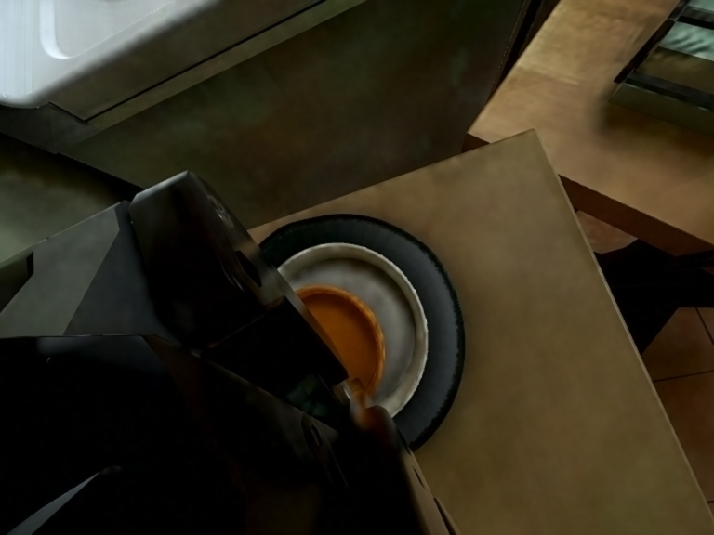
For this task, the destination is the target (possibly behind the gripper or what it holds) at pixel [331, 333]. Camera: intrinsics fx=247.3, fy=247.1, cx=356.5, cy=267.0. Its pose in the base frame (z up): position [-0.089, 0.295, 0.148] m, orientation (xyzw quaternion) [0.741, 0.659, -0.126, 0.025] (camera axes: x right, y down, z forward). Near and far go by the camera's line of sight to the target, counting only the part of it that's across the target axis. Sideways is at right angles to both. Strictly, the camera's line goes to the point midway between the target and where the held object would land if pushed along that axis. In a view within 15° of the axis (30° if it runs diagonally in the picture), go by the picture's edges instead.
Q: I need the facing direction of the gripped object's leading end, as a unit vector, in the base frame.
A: [-0.01, 0.02, -1.00]
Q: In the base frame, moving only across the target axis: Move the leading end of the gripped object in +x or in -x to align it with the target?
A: -x
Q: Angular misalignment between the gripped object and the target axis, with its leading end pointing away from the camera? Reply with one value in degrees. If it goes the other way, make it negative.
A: -1
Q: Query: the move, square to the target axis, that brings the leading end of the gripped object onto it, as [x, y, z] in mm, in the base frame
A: [-6.1, 1.8, 0.0]
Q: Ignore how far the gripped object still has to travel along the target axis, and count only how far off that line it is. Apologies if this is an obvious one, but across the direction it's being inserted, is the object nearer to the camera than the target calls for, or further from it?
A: further
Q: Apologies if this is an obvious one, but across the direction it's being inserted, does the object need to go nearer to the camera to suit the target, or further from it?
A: nearer
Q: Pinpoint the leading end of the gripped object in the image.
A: [325, 347]
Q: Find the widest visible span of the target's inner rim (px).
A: 181
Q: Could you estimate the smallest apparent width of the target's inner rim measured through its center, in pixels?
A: 168
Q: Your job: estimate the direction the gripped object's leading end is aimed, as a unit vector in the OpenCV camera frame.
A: [0.24, 0.12, 0.96]
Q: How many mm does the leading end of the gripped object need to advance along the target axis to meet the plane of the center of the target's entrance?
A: 4.6 mm
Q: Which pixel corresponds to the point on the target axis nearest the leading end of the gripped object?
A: [328, 334]
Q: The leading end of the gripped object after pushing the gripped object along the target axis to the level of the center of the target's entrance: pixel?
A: [329, 345]
